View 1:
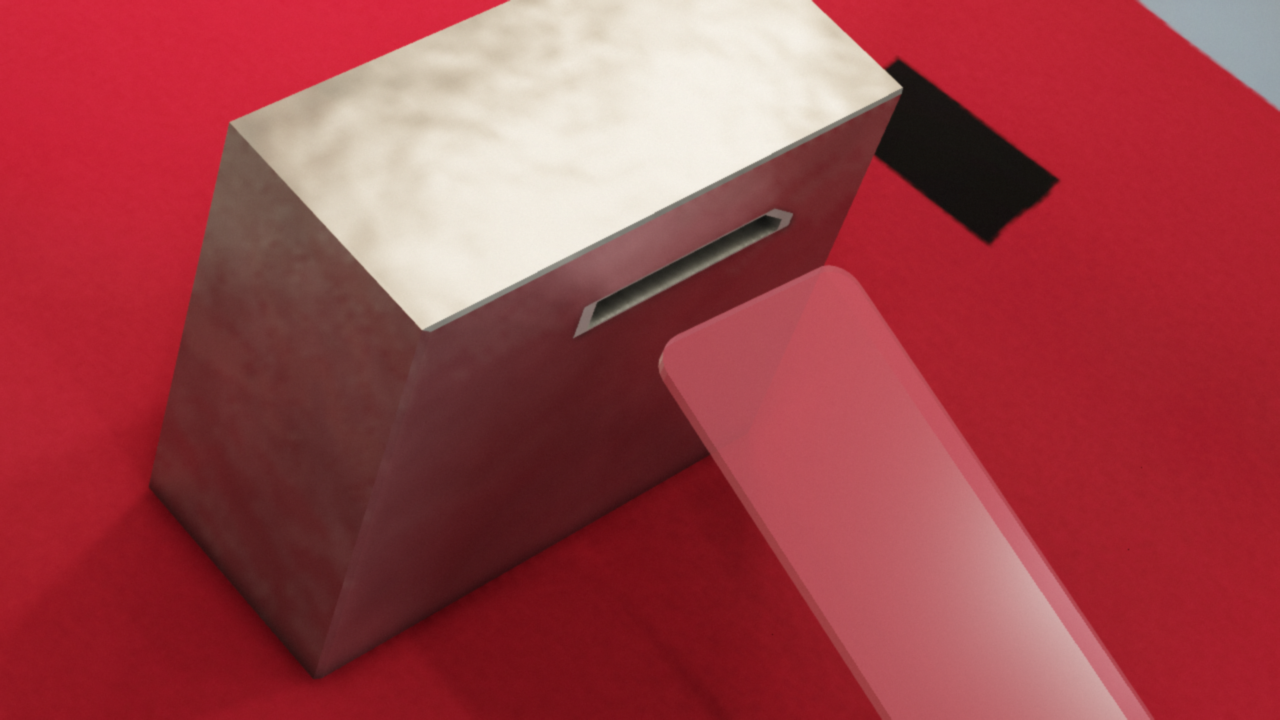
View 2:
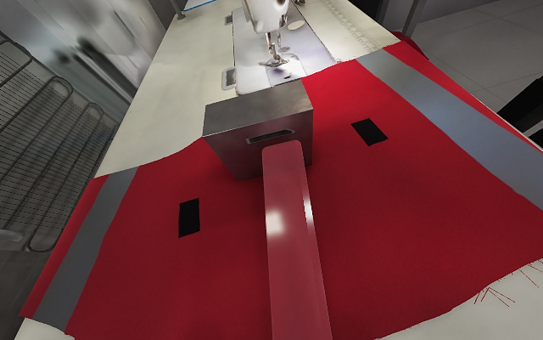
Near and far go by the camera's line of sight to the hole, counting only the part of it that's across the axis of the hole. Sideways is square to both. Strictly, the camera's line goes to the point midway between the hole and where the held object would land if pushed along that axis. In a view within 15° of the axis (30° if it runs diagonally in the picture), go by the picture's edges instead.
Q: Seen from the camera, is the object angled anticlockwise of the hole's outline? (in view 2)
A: Yes
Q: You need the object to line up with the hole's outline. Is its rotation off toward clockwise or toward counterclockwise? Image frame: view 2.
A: It's off toward counterclockwise.
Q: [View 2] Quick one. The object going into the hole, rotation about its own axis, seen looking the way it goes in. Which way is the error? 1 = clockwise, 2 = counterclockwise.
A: 2
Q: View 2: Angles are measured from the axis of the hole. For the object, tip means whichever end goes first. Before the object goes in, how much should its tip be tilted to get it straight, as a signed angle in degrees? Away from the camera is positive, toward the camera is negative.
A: +10°
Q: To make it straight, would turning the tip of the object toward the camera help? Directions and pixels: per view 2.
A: No
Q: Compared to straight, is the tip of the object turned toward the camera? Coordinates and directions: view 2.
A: Yes
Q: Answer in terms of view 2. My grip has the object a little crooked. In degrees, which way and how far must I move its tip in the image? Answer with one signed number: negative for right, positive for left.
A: 5°
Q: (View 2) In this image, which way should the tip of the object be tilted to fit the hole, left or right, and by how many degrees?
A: Left, 5 degrees
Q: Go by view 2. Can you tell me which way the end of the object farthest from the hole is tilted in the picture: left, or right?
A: Left
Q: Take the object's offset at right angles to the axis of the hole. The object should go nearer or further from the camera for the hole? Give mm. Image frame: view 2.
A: Nearer, 5.1 mm.
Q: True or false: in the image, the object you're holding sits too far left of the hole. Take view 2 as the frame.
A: False
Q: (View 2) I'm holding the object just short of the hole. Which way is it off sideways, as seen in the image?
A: Right.
